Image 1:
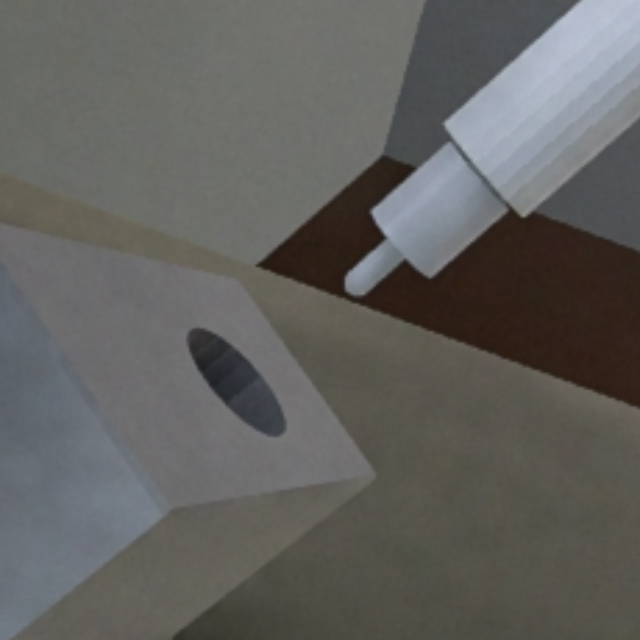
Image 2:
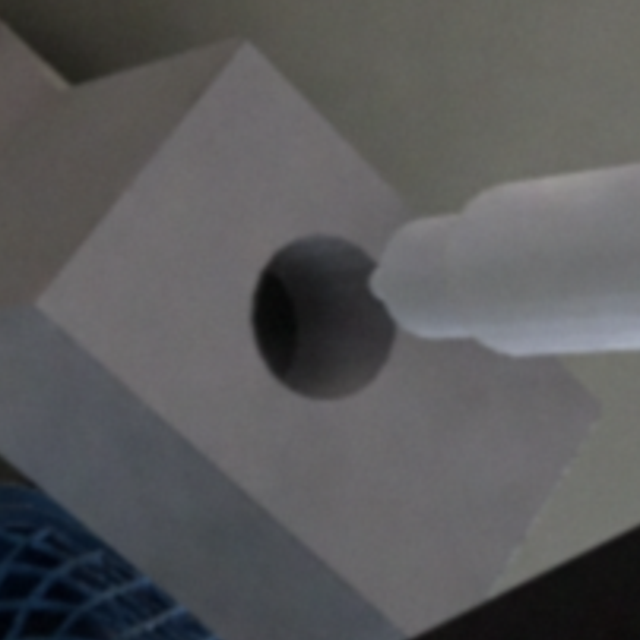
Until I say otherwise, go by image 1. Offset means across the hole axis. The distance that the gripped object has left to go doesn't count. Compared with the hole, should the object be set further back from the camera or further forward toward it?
Further forward
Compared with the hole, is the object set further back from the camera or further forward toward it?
Further back
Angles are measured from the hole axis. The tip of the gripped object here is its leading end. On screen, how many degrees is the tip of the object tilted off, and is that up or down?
2°, down
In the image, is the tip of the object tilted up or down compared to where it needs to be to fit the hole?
down
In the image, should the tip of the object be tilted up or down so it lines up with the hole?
up
